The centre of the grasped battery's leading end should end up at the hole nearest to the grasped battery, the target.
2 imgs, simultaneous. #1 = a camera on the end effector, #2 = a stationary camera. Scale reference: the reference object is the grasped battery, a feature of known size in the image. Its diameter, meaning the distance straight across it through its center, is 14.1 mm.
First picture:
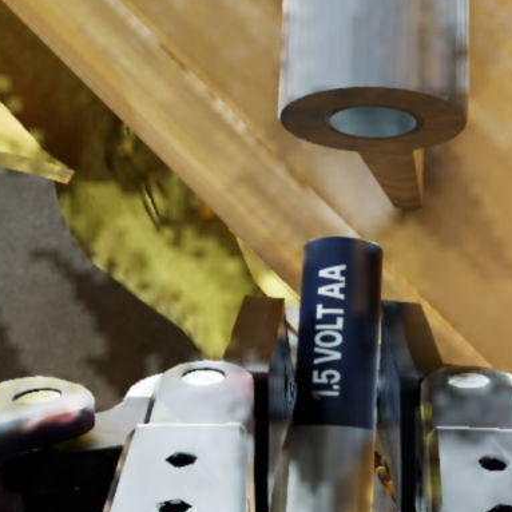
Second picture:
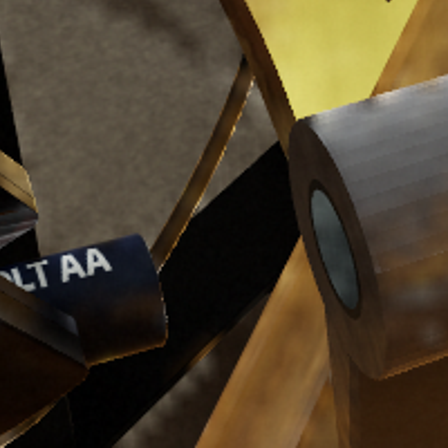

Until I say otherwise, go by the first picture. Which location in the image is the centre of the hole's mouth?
(372,122)
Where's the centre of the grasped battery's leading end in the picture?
(343,246)
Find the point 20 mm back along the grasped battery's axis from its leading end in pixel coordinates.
(337,358)
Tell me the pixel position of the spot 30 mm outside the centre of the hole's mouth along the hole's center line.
(368,288)
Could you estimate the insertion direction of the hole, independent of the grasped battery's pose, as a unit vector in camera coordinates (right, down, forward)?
[0.03, -0.98, 0.18]
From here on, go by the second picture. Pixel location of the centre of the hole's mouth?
(334,249)
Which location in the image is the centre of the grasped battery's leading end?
(153,287)
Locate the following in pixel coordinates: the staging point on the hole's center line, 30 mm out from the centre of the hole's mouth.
(98,325)
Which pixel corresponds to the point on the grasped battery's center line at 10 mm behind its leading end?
(73,309)
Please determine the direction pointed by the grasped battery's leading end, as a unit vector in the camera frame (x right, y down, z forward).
[0.92, -0.20, 0.34]
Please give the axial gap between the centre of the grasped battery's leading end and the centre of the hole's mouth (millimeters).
22
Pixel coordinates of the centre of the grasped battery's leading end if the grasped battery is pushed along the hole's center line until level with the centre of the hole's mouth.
(320,234)
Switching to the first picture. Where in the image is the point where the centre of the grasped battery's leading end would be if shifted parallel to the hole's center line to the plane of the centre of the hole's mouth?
(347,127)
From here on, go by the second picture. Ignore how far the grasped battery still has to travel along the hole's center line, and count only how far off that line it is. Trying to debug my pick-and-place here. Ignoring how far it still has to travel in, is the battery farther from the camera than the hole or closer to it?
Farther
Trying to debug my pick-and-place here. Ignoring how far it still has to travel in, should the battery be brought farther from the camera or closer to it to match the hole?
Closer
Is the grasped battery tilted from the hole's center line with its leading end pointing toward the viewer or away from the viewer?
away
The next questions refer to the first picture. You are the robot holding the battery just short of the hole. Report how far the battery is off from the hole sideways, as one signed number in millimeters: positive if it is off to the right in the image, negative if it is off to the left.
-5 mm
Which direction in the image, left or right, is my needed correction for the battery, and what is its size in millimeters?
Right, 5 mm
